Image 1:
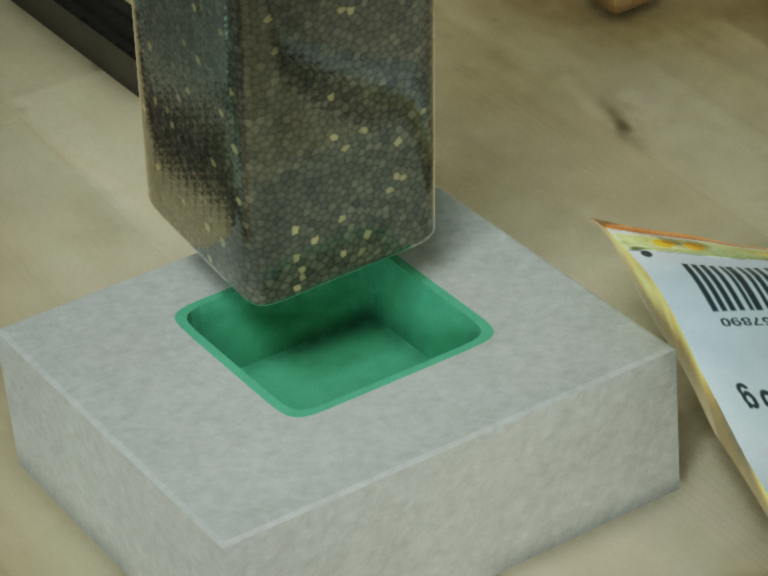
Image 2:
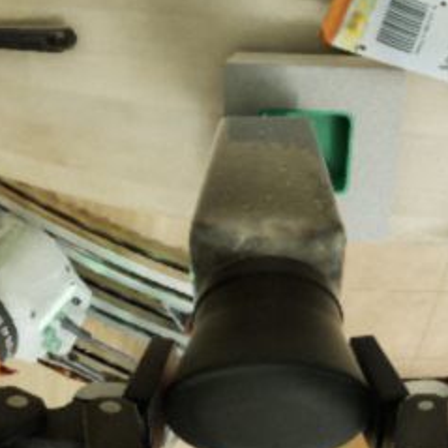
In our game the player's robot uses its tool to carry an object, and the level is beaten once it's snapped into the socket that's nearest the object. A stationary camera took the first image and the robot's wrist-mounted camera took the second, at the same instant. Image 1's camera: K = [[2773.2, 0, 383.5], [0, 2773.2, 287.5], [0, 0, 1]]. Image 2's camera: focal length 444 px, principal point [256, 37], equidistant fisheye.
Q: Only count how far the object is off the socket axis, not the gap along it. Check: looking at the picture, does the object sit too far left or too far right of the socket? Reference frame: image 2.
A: Too far left
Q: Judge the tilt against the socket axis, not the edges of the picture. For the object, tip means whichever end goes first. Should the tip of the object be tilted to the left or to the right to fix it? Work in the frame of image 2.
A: The tip should be tilted to the right.
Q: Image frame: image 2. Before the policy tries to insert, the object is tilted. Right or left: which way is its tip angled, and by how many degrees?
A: Left, 8 degrees
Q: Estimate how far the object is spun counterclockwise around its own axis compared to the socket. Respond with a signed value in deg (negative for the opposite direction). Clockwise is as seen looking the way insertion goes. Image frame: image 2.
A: 0
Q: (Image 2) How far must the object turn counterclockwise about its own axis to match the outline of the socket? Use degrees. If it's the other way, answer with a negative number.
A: 0
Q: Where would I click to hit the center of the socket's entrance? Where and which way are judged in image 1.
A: [331, 323]
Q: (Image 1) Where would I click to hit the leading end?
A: [290, 220]
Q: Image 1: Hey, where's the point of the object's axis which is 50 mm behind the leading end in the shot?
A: [282, 42]
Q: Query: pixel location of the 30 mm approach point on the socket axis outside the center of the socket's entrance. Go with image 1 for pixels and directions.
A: [320, 212]
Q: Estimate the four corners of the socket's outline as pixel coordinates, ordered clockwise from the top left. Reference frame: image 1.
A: [177, 314], [364, 240], [491, 333], [295, 415]
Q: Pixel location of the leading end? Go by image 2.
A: [265, 156]
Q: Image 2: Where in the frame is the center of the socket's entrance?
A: [304, 153]
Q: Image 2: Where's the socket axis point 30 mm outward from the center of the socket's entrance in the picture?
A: [301, 174]
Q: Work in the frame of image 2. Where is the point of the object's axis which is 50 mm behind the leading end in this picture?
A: [266, 198]
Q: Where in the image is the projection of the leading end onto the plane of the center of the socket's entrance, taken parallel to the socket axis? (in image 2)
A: [269, 146]
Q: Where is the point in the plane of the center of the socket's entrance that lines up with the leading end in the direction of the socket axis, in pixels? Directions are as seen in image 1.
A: [297, 281]
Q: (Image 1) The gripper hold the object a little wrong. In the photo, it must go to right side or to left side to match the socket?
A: Right side
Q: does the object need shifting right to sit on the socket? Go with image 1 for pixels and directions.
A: yes
